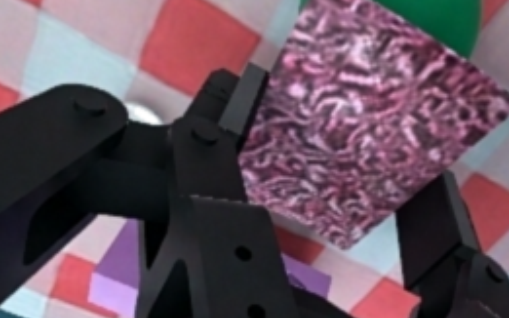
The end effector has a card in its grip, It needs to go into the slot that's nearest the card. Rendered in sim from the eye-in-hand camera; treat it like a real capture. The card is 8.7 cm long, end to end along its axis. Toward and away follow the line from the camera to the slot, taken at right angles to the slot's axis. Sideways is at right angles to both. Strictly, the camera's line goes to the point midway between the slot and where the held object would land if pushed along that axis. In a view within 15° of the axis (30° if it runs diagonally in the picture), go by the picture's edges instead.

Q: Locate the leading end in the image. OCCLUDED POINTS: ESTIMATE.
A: [281, 217]
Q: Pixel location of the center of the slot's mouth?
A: [250, 257]
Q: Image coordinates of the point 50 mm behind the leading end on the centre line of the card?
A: [349, 136]
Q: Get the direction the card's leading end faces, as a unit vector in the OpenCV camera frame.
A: [-0.47, 0.51, 0.72]
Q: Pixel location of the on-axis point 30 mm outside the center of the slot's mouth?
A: [274, 225]
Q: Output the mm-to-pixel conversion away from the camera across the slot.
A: 1.9
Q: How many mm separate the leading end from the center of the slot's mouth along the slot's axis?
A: 41.8 mm
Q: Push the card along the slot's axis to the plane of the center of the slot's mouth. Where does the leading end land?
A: [246, 263]
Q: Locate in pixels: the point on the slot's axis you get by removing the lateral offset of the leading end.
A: [285, 210]
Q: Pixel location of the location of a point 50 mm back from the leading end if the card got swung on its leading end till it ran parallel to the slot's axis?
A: [346, 133]
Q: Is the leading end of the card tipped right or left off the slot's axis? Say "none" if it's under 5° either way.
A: none
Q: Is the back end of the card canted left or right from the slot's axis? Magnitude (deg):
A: Right, 1°
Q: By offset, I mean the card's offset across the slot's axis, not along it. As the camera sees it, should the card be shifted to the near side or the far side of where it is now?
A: the far side
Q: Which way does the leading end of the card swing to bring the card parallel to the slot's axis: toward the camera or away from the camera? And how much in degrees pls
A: 0°
